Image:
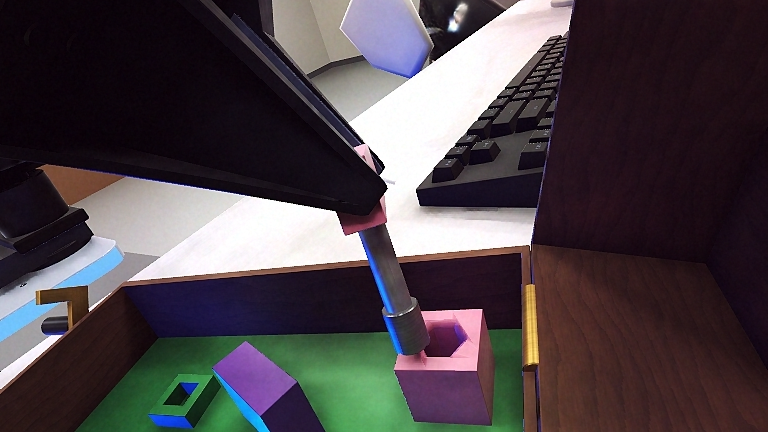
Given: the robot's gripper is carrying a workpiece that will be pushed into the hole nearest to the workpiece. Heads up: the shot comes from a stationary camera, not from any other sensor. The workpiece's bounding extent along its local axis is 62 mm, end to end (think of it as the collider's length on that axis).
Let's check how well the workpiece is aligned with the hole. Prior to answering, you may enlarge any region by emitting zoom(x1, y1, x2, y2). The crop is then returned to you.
zoom(300, 222, 510, 432)
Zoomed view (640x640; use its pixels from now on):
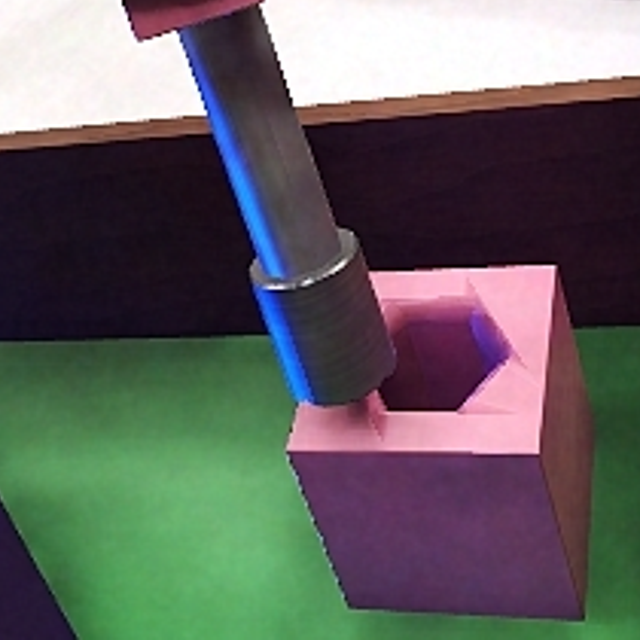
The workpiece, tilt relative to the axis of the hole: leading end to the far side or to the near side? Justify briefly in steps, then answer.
If it were straight, the workpiece would be seen about 46° from end-on
It's seen about 59° from end-on
Its top leans 59 - 46 = 13° to the far side, so its leading end points to the near side
=> Near side
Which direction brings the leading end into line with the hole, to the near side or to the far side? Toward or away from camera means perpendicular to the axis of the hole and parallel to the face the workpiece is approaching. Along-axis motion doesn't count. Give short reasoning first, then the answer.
Leading end at (344, 373), hole at (425, 353)
Gap along the axis ≈ 4.9 mm
Pushed straight in, it lands at (356, 407)
Its miss has a component of 29.6 px to the near side
Scale that way ≈ 7.01 px/mm
Offset = 29.6 / 7.01 = 4.2 mm
=> Far side
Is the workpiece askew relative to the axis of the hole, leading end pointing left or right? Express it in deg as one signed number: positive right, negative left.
0
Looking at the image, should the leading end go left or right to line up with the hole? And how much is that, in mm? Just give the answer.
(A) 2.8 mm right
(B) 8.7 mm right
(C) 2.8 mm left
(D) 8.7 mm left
B
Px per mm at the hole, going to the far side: 6.8
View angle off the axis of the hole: 46°
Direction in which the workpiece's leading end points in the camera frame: [0.31, 0.92, 0.25]
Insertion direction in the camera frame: [0.28, 0.85, 0.45]
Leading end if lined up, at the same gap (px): (414, 319)
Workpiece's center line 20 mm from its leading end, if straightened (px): (290, 224)
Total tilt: 13°
